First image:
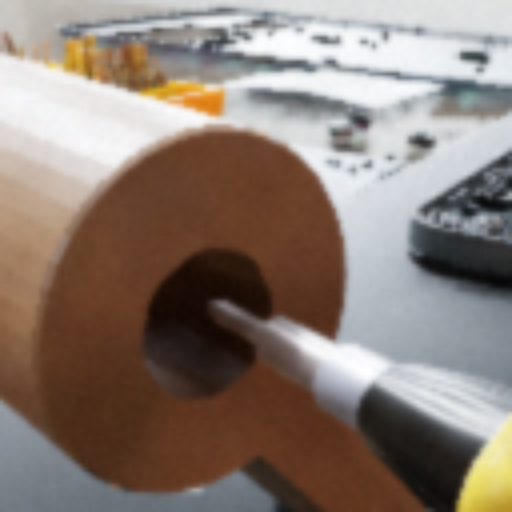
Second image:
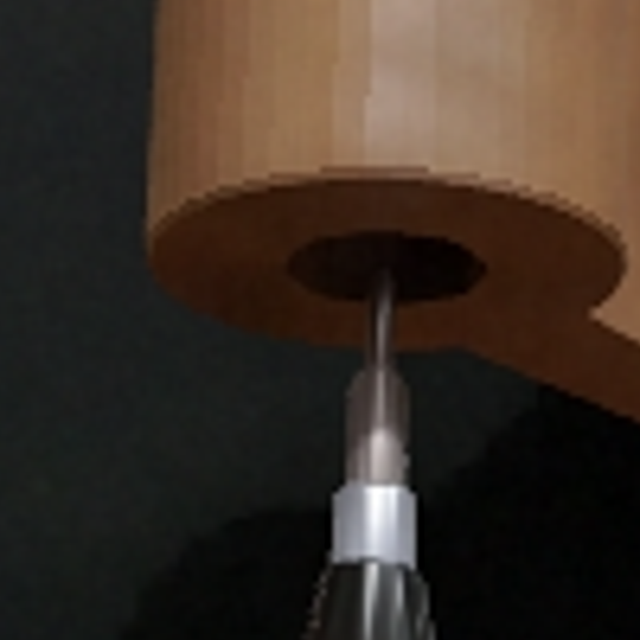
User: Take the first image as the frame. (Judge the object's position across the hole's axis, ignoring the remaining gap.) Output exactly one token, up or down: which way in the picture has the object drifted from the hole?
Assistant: up
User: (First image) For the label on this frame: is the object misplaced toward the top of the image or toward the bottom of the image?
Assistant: Top
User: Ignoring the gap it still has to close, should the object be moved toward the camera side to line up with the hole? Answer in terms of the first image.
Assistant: No
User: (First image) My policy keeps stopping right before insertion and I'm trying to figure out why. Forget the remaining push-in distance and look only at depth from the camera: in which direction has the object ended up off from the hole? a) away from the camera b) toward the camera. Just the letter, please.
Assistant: b
